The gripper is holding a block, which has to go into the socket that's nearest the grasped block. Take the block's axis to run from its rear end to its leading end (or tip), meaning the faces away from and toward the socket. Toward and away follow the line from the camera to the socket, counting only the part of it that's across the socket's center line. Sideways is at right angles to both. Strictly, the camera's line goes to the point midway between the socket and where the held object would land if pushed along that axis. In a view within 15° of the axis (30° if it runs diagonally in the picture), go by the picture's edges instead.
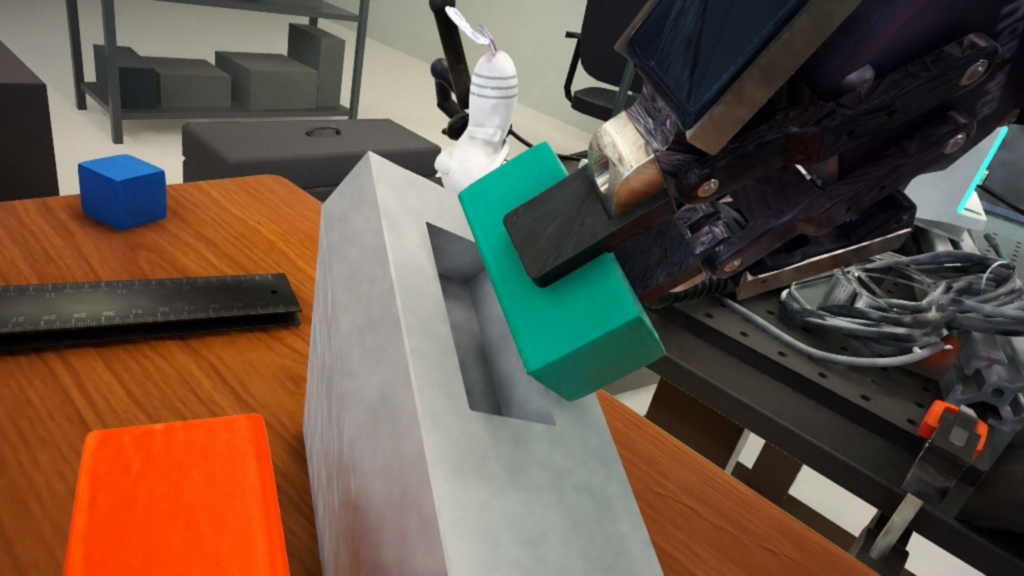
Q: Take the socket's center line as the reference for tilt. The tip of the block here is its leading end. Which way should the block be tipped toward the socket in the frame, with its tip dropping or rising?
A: dropping
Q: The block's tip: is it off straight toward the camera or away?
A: Toward, by 16.3°.
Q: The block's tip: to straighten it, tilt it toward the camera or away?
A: Away, by 16.3°.
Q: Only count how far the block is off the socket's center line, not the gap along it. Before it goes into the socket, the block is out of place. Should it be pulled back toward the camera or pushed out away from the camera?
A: Pushed out
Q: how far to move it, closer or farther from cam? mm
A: farther, 2.9 mm
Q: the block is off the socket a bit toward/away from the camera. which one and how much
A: toward, 2.9 mm
